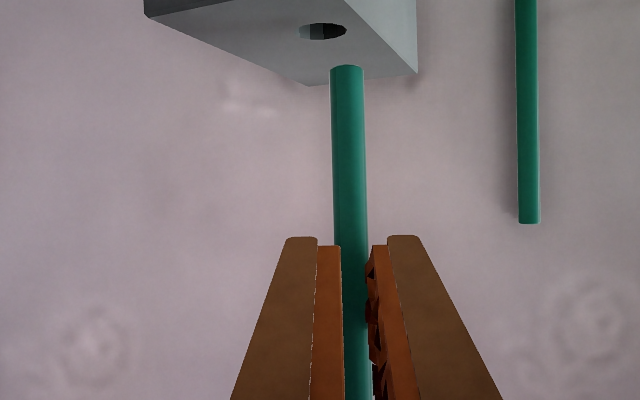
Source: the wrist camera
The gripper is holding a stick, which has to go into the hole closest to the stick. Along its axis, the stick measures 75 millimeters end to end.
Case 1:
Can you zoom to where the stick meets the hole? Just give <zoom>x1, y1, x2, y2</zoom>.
<zoom>130, 0, 520, 390</zoom>
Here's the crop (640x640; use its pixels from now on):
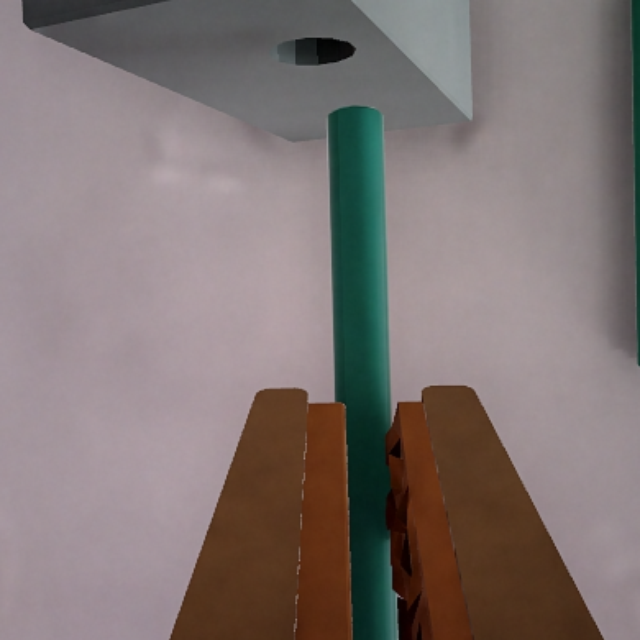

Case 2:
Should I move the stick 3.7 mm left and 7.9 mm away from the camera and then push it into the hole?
Not yet. Tilt the stick's tail end 3.5° away from the camera, pivoting on its leading end. Then make that move, and slide it straight in.
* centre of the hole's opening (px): (312, 52)
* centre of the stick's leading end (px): (354, 112)
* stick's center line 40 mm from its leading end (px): (367, 569)
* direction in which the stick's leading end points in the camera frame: [-0.03, -1.00, 0.03]
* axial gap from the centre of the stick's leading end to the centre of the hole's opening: 7.9 mm
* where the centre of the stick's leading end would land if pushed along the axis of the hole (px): (351, 21)
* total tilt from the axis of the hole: 3.5°
